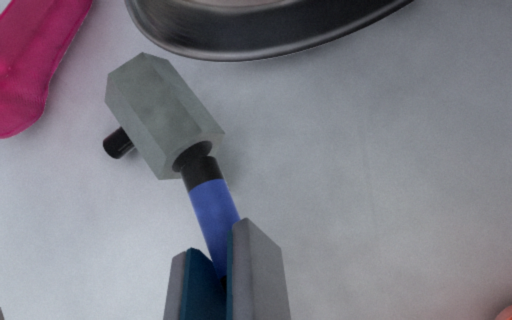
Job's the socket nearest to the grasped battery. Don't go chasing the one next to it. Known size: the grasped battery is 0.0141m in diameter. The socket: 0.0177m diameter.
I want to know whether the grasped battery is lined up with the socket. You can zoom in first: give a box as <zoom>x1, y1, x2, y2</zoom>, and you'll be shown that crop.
<zoom>160, 100, 330, 270</zoom>
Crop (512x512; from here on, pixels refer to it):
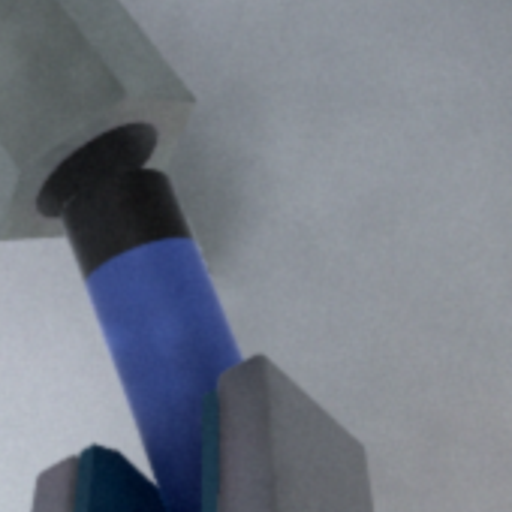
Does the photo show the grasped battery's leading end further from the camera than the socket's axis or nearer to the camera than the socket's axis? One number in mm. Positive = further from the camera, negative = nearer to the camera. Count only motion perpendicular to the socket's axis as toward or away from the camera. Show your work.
Leading end at (110, 186), socket at (98, 171)
Gap along the axis ≈ 3.8 mm
Pushed straight in, it lands at (93, 163)
Its miss has a component of 9.2 px nearer to the camera
Scale that way ≈ 3.26 px/mm
Offset = 9.2 / 3.26 = 2.8 mm
So: -2.8
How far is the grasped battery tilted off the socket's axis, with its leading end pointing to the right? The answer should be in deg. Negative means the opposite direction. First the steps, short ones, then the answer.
Leading end at (110, 186)
20 mm back along its center line: (168, 337)
If it were straight, that would be at (205, 316)
The difference has a component of 42.1 px to the left
At about 8.73 px/mm, that's 42.1 / 8.73 = 4.8 mm
Its back end leans asin(4.8 / 20) = 14° that way, so its leading end points to the right
So: 14
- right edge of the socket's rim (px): (156, 128)
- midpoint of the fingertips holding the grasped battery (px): (200, 464)
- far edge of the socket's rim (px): (114, 192)
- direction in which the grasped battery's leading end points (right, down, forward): [-0.38, -0.86, 0.33]
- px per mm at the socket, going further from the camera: 3.2
